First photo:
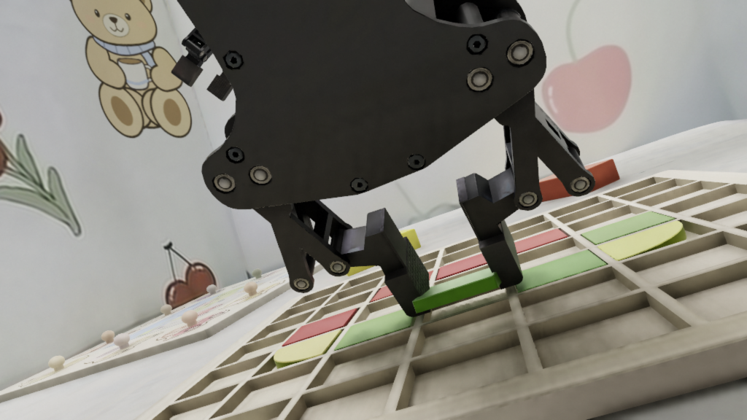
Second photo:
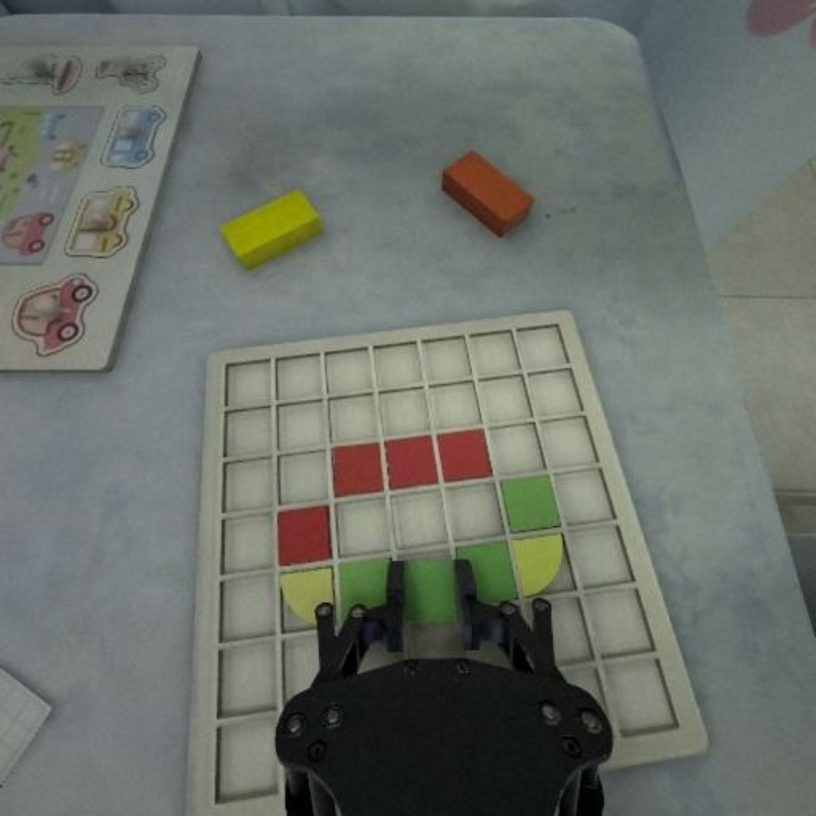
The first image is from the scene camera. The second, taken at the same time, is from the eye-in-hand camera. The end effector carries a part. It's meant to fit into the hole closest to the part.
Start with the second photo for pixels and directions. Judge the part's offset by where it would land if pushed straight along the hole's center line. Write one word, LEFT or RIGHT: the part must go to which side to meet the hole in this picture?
LEFT

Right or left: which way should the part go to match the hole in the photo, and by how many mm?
Left, 1 mm

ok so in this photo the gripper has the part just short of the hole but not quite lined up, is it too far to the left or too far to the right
too far to the right

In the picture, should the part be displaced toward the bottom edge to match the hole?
No

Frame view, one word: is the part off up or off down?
down

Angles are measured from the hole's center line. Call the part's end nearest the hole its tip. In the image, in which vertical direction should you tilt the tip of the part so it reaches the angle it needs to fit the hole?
Up

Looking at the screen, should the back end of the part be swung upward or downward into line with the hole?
downward

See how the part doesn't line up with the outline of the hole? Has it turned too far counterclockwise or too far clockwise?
clockwise

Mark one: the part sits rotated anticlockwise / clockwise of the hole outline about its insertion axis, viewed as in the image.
clockwise
